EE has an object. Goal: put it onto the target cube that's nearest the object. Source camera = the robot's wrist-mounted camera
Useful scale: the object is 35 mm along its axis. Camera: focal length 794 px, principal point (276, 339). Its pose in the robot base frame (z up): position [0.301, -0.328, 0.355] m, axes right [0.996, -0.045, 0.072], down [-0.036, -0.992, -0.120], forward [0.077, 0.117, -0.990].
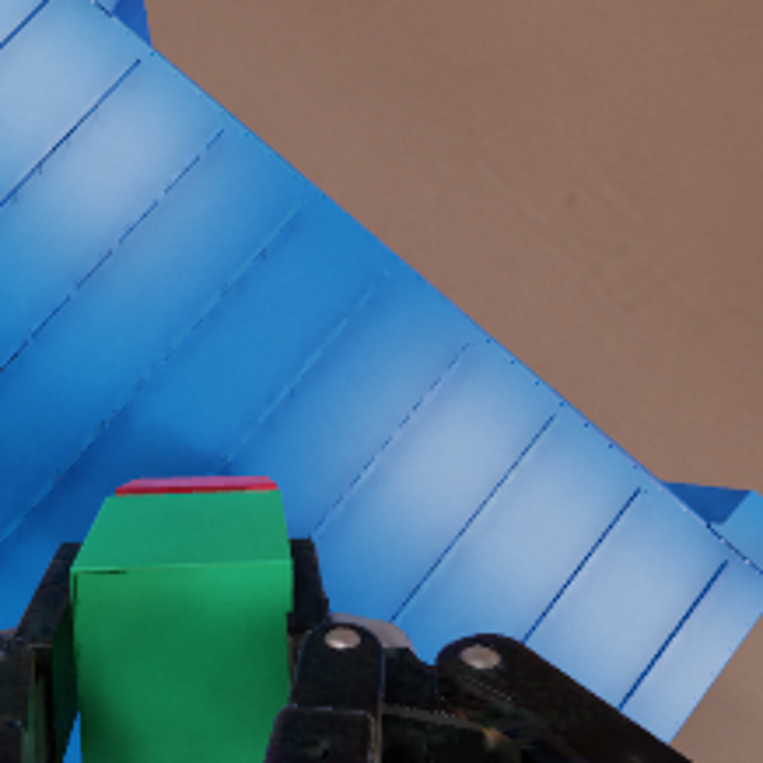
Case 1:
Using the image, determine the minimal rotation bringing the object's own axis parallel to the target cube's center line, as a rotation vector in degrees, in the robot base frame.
[-15, 2, 0]
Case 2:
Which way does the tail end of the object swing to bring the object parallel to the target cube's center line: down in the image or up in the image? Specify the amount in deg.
up, 15 degrees
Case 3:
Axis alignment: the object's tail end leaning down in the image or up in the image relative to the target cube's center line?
down
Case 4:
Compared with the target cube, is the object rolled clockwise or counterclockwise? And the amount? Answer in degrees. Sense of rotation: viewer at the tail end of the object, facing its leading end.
counterclockwise, 1 degree
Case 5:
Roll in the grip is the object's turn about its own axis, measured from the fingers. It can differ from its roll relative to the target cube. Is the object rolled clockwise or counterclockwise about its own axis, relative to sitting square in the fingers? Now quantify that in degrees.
clockwise, 1 degree
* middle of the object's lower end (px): (197, 574)
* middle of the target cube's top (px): (197, 569)
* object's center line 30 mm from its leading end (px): (187, 651)
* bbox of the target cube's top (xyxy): [113, 483, 282, 659]
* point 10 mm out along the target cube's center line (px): (196, 577)
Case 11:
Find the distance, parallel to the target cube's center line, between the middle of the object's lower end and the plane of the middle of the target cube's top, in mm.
Can't tell exactly from nearly end-on: probably 0 to 11 mm. A look from the side would settle it.
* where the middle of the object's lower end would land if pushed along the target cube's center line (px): (198, 569)
